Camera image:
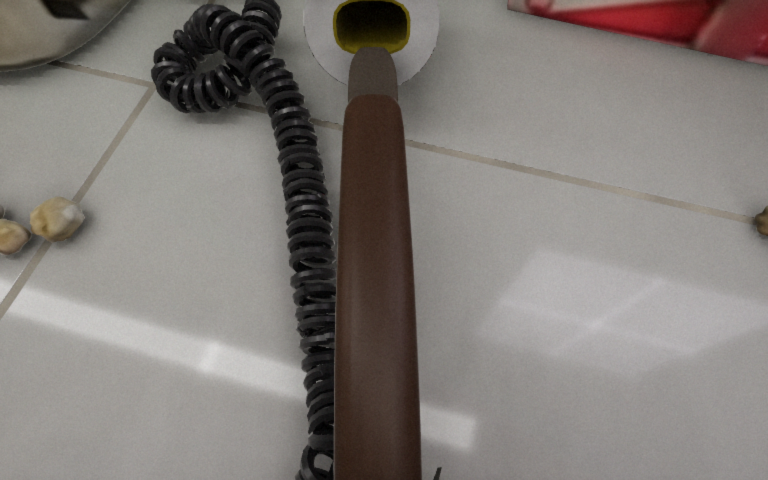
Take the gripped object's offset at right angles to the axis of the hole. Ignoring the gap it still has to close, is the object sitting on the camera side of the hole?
No

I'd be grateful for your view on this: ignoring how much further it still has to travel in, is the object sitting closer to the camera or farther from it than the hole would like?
farther

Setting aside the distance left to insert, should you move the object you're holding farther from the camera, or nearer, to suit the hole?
Nearer

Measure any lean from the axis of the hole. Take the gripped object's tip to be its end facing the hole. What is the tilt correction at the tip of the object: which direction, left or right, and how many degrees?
Right, 2°

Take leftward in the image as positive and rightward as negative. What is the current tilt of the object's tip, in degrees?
2°

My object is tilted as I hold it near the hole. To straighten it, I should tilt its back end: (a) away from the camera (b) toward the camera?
b

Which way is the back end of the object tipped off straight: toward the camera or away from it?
The back end is tipped away from the camera.

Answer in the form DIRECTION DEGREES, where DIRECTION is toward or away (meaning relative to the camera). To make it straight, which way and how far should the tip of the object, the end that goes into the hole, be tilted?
away 19
